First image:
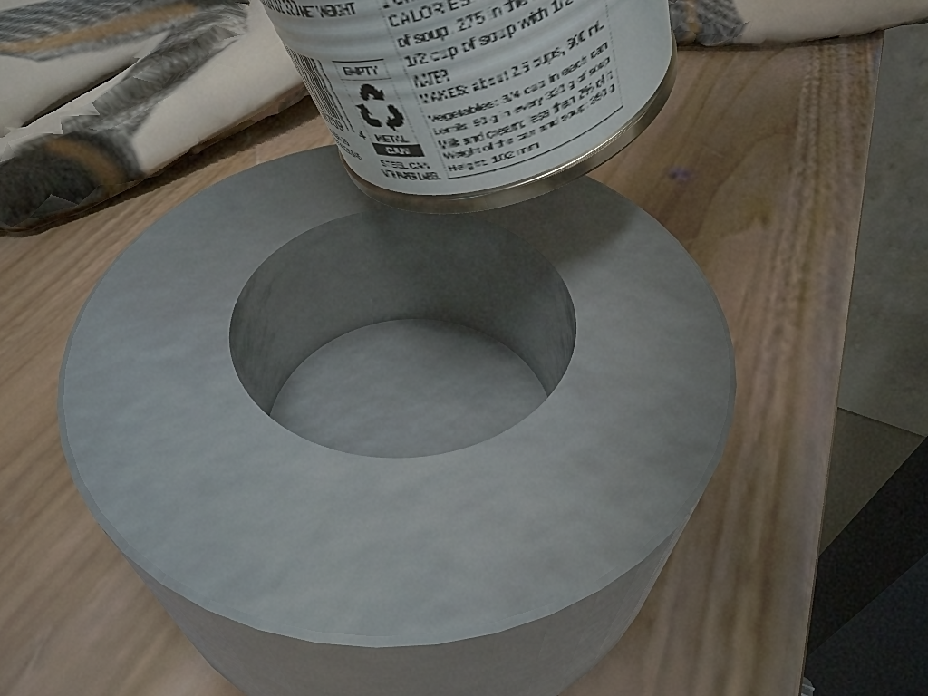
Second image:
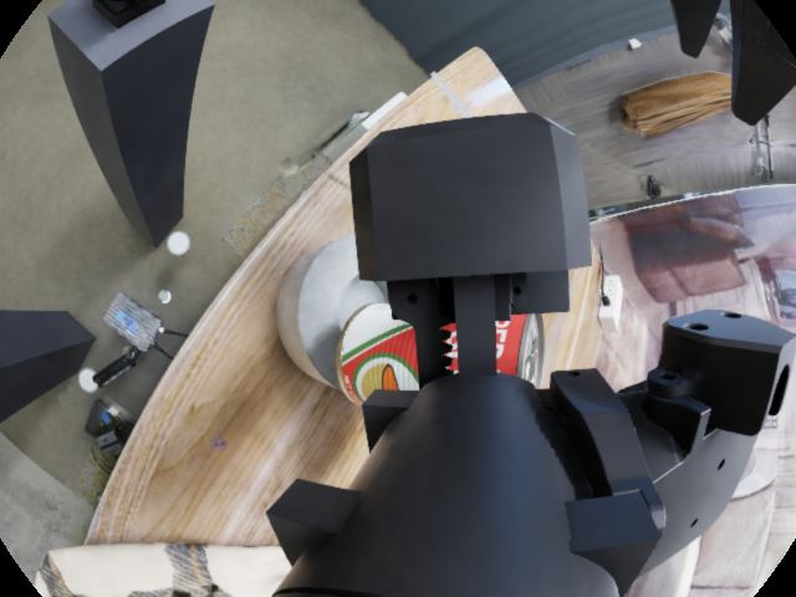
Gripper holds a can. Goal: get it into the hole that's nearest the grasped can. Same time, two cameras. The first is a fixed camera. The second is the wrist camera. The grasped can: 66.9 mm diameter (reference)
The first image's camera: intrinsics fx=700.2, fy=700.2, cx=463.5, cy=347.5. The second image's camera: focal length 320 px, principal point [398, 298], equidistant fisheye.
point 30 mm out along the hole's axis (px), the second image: [403, 313]
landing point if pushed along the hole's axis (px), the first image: [493, 216]
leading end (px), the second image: [372, 354]
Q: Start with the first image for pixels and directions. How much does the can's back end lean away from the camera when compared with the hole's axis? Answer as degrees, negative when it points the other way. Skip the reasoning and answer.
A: -2
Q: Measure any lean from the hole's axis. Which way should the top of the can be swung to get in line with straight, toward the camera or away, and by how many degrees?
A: Away from the camera, 2°
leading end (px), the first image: [500, 98]
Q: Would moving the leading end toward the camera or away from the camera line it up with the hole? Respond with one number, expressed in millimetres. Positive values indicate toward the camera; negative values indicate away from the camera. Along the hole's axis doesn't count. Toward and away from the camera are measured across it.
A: 30.8
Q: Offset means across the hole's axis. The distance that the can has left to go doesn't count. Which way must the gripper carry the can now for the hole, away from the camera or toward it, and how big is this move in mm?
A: Toward the camera, 30.8 mm.
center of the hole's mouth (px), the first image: [405, 312]
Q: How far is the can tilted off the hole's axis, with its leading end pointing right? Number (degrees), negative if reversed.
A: 19
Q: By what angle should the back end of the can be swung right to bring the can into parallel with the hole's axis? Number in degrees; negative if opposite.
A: 19
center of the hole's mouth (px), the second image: [378, 313]
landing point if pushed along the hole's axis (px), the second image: [350, 350]
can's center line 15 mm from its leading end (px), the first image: [478, 26]
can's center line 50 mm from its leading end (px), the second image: [443, 364]
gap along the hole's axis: 29.0 mm
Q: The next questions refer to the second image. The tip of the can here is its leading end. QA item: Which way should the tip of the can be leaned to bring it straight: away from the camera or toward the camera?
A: The tip should be leaned 19° away from the camera.
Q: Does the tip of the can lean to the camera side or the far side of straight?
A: It leans to the camera side, by 19°.
